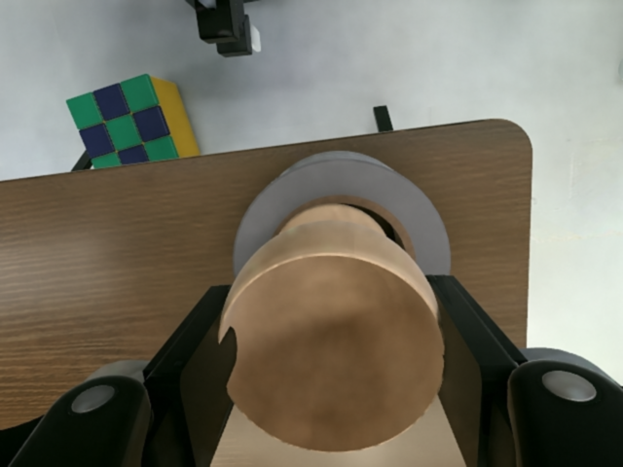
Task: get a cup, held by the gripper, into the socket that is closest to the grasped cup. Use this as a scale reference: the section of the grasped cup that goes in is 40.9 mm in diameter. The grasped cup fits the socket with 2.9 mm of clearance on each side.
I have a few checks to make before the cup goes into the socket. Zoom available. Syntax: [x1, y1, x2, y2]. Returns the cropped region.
[160, 110, 450, 400]
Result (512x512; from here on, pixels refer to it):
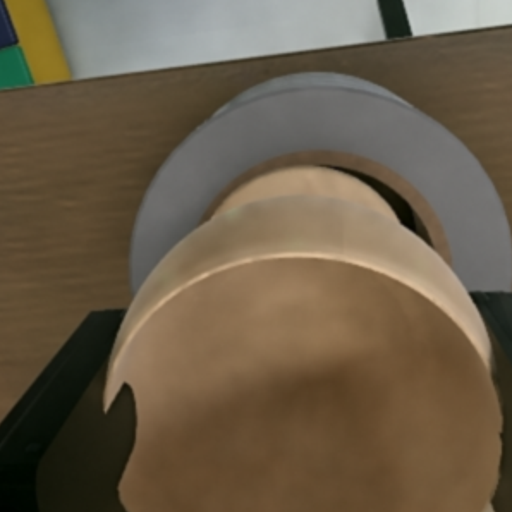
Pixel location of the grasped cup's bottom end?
x=303, y=267
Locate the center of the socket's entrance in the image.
x=318, y=281
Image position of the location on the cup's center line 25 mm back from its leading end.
x=302, y=320
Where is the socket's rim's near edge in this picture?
x=315, y=165
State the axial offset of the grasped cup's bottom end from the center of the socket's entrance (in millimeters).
0.9
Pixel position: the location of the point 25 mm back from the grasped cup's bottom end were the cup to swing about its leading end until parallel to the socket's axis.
x=303, y=320
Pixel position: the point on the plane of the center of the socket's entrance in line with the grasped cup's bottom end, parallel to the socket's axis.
x=303, y=265
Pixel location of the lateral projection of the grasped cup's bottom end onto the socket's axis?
x=318, y=282
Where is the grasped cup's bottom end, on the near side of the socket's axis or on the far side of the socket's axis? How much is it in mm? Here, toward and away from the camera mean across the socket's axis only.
3.4 mm to the near side
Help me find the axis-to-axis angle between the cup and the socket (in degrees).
0
